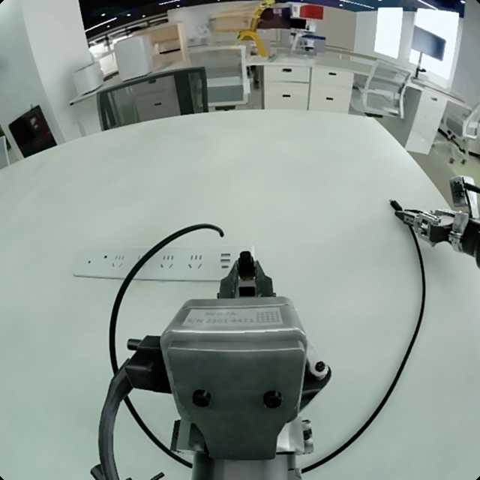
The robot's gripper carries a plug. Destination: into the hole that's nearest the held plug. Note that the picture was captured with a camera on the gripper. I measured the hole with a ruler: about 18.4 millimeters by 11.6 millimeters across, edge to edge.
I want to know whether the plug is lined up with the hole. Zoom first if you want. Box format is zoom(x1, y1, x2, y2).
zoom(210, 220, 310, 320)
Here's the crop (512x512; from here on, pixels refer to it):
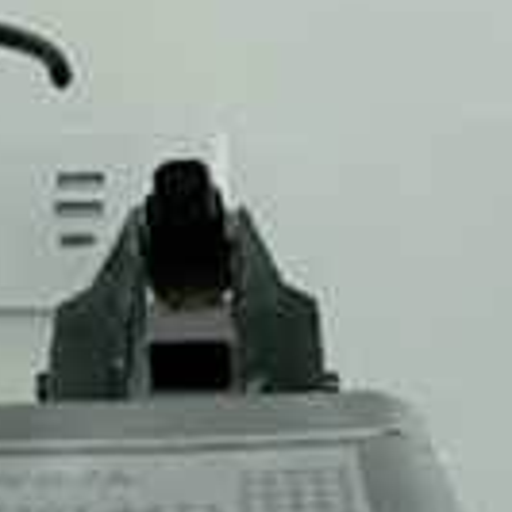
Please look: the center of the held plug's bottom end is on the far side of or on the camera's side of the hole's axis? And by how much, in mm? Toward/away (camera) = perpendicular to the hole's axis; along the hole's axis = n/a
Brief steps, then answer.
Bottom at (193, 302), hole at (188, 365)
Gap along the axis ≈ 26.7 mm
Pushed straight in, it lands at (196, 364)
Its miss has a component of 0.6 px away from the camera
Scale that way ≈ 4.25 px/mm
Offset = 0.6 / 4.25 = 0.1 mm
So: 0.1 mm to the far side
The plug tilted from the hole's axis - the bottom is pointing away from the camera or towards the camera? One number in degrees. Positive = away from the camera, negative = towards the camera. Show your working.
If it were straight, the plug would be seen about 29° from end-on
It's seen about 20° from end-on
Its tail end leans 29 - 20 = 9° towards the camera, so its bottom points away from the camera
So: 9
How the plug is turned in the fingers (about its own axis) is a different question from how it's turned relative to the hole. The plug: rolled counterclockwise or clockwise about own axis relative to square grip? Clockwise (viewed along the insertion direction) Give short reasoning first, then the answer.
Across its bottom, its midline runs from (161, 306) to (224, 297)
Square in the fingers, that would run from (161, 302) to (224, 301)
So it's rolled about 8° counterclockwise
So: counterclockwise
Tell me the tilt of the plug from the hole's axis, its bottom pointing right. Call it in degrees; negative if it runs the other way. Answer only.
1
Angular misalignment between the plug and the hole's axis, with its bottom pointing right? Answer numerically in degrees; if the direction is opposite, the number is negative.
1
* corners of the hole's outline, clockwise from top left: (145, 341), (232, 340), (233, 389), (144, 391)
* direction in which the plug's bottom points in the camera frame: [0.06, 0.49, 0.87]
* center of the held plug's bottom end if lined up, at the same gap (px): (184, 303)
